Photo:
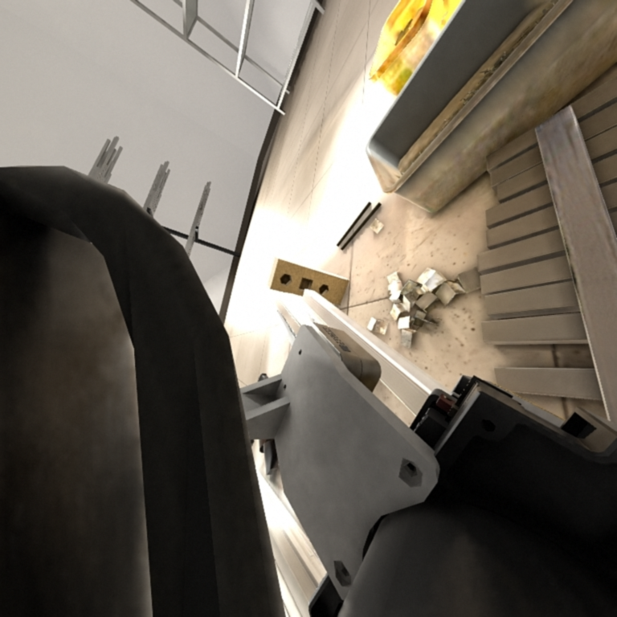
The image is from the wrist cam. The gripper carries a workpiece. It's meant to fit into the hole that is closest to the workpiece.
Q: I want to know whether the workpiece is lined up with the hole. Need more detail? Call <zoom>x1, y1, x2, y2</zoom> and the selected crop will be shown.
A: <zoom>250, 240, 350, 340</zoom>
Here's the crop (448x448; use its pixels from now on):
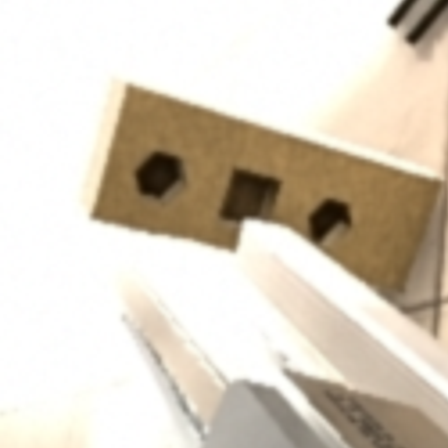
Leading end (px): (260, 248)
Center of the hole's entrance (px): (249, 201)
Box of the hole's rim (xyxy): [216, 167, 282, 234]
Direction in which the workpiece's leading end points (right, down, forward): [-0.30, -0.32, 0.90]
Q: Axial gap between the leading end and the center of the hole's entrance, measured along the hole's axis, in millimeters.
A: Hard to tell from this far: about 24 to 69 mm. A closer look would help.
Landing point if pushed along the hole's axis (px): (237, 229)
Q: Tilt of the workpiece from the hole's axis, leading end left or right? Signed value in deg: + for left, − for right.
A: -4
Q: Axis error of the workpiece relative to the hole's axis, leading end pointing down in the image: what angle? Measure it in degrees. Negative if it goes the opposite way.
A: 2
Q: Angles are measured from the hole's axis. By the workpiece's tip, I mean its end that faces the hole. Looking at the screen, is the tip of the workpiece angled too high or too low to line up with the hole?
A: Too low
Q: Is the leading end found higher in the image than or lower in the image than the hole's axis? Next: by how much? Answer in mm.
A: Lower, 13.9 mm
